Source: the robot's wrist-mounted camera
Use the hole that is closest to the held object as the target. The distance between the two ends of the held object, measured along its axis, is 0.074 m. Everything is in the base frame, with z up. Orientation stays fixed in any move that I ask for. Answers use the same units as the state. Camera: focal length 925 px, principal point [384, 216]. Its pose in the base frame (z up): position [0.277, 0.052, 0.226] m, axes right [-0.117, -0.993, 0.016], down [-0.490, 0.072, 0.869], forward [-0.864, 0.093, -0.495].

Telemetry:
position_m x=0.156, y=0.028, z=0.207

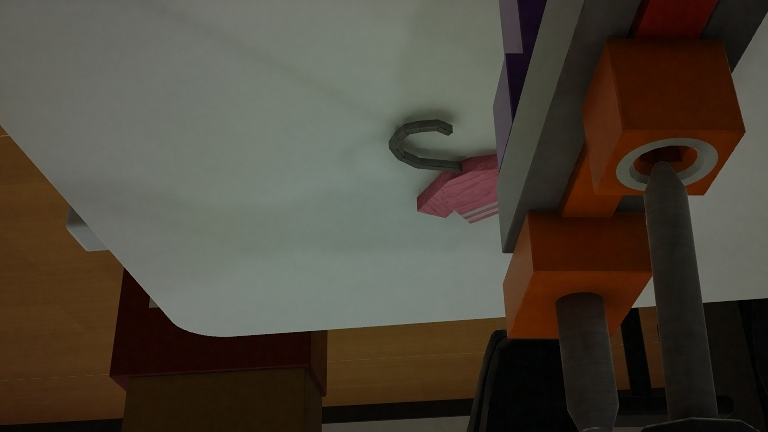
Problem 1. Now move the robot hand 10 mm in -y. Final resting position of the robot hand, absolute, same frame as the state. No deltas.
x=0.156, y=0.018, z=0.207
